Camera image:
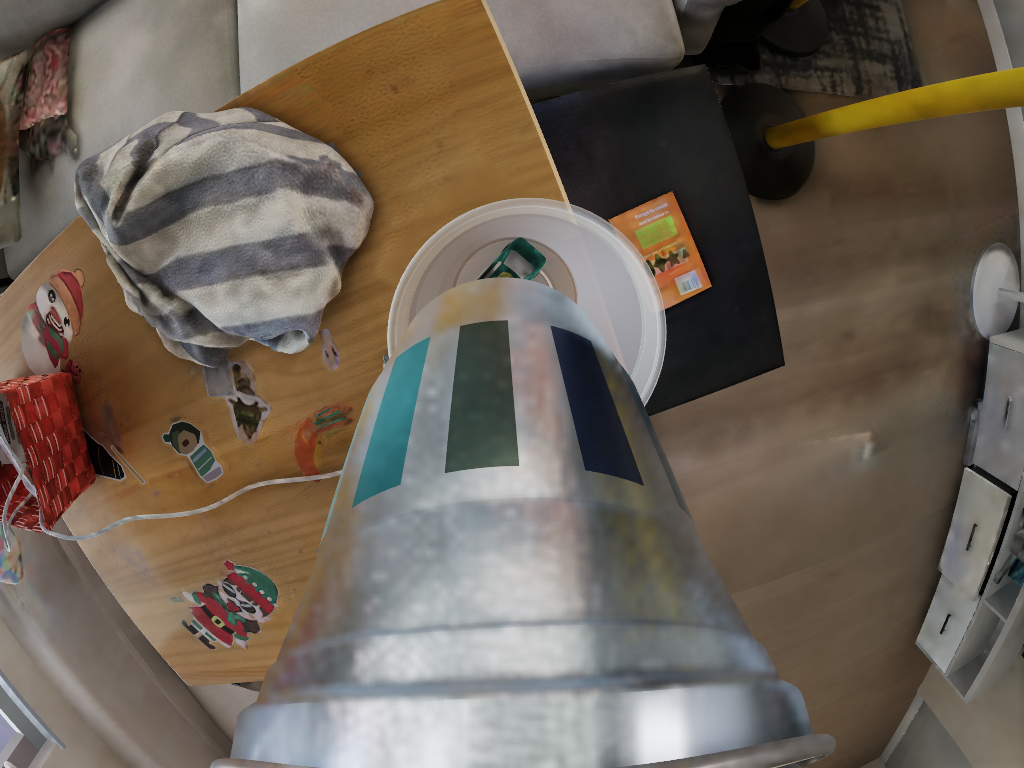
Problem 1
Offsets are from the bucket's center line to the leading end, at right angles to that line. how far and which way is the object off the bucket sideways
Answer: 12.3 mm left
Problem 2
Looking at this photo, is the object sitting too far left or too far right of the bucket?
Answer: It's sitting too far left.
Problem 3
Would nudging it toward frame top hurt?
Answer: Yes
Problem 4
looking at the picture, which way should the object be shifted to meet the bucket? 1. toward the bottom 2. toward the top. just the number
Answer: 1
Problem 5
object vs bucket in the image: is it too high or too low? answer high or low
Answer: high
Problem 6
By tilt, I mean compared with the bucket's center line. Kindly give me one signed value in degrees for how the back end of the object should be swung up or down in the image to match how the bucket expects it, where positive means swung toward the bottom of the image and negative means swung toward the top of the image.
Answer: -20°
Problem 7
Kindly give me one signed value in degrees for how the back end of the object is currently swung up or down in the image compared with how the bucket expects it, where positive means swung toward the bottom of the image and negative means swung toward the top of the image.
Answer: +20°
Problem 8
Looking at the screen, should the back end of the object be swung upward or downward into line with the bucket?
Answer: upward
